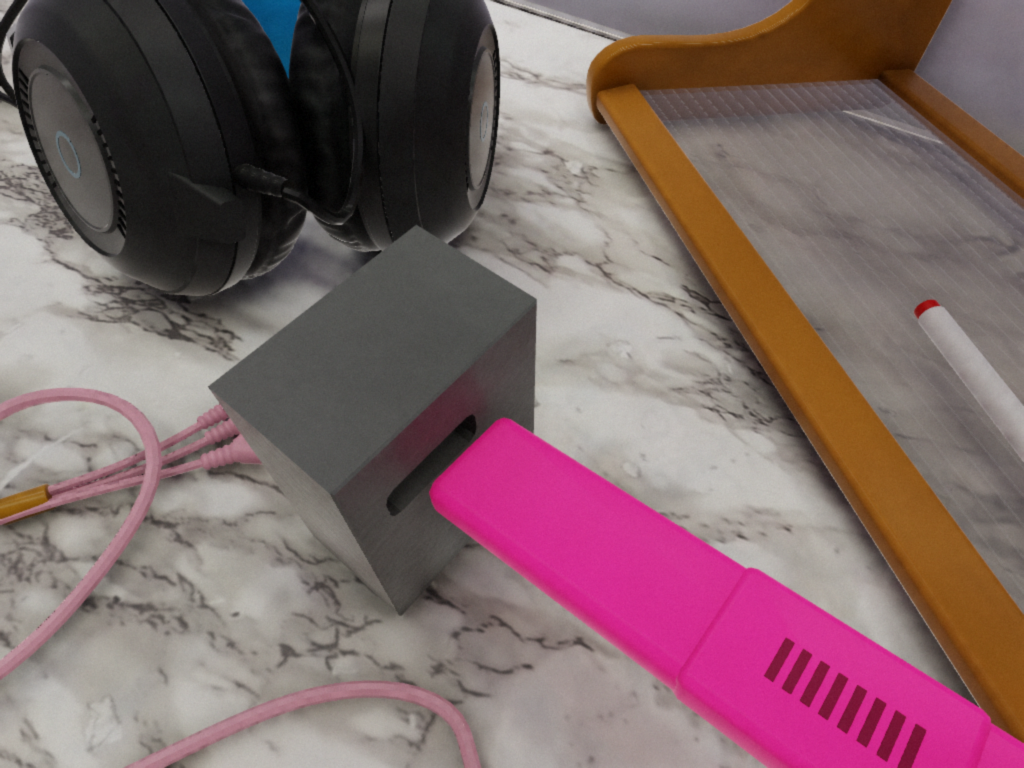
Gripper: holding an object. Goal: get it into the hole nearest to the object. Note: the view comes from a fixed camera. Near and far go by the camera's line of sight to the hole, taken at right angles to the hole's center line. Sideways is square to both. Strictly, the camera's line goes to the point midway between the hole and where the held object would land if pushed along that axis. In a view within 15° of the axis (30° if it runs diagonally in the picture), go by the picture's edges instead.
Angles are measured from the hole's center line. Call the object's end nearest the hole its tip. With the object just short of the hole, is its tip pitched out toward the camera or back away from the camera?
Back away from the camera
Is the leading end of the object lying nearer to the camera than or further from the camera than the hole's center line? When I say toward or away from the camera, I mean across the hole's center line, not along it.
further
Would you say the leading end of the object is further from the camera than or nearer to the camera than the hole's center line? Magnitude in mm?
3.3 mm further
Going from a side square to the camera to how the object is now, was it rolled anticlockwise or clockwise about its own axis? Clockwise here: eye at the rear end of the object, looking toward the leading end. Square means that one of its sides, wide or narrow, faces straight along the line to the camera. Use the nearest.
clockwise
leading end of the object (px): x=465, y=458
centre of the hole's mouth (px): x=433, y=464
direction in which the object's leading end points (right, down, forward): [-0.77, -0.46, 0.45]
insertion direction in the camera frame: [-0.77, -0.53, 0.37]
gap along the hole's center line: 3.6 mm
